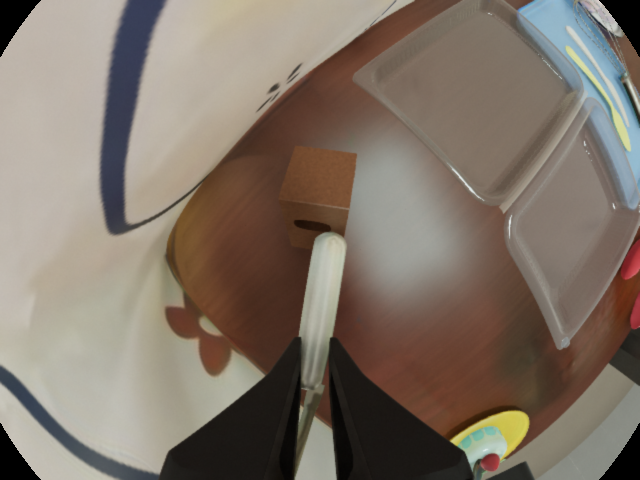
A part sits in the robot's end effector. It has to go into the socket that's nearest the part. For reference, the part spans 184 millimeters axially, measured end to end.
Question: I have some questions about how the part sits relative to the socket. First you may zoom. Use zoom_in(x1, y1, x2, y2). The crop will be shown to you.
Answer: zoom_in(270, 190, 440, 360)
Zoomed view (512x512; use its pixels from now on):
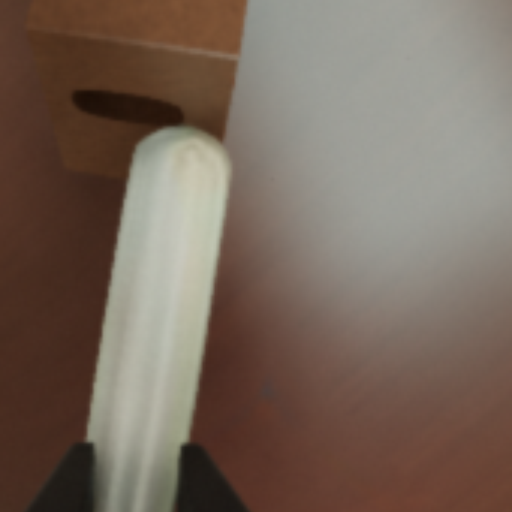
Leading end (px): (187, 131)
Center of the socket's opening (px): (127, 108)
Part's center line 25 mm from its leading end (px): (167, 253)
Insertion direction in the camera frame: [0.18, -0.90, 0.40]
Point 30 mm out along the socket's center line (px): (93, 268)
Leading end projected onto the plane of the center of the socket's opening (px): (188, 125)
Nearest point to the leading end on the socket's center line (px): (126, 114)
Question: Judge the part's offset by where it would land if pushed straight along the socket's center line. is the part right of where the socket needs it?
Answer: yes
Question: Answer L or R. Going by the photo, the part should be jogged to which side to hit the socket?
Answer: L
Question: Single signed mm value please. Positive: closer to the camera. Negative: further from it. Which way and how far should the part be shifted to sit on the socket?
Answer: 2
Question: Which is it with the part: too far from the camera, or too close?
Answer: Too far from the camera, 2 mm.
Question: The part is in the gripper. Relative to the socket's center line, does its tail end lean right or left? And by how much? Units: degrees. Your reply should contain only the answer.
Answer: 0°
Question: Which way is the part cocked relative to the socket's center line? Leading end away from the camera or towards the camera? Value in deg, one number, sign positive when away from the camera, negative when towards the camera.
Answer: 11
